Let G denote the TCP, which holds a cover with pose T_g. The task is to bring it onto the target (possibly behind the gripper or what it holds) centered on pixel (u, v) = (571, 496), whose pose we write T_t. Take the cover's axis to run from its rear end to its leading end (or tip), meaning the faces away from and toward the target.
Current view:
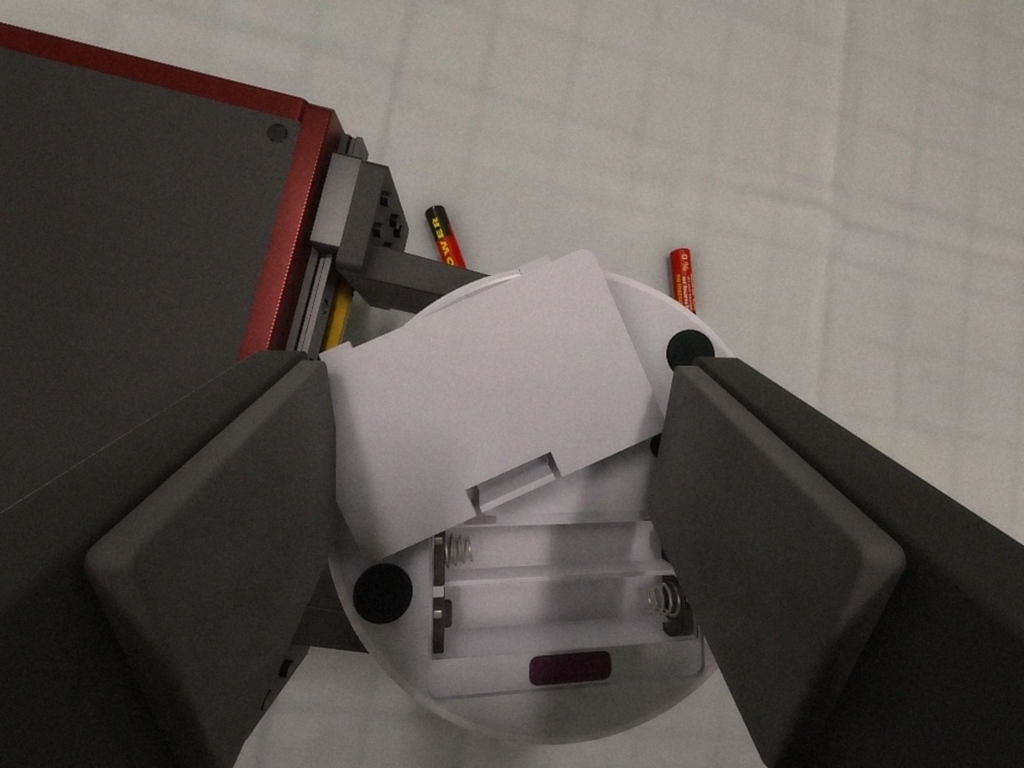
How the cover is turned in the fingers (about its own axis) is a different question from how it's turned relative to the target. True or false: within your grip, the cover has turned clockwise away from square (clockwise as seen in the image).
False

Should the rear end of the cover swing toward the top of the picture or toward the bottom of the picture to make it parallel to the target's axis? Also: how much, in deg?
up, 6 degrees

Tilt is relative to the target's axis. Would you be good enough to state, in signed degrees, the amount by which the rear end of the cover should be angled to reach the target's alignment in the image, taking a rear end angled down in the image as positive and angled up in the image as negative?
-6°

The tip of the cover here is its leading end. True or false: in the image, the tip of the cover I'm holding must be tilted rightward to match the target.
False

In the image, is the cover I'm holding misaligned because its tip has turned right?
Yes

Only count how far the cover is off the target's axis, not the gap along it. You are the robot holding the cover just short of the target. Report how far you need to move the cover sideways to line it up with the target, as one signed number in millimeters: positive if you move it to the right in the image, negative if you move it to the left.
+12.1 mm

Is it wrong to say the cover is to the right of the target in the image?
Yes

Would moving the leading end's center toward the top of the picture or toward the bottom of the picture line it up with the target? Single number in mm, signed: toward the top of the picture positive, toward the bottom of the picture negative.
-5.8

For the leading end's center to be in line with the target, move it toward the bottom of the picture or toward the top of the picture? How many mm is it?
down, 5.8 mm
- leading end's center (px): x=509, y=468
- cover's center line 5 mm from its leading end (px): x=510, y=475
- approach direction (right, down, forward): [-0.15, 0.07, 0.99]
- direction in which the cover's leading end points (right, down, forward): [-0.05, -0.03, 1.00]
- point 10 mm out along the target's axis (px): x=589, y=507
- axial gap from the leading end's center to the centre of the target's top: 4.9 mm
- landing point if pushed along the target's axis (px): x=505, y=465
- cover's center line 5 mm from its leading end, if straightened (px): x=514, y=472
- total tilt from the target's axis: 8 degrees
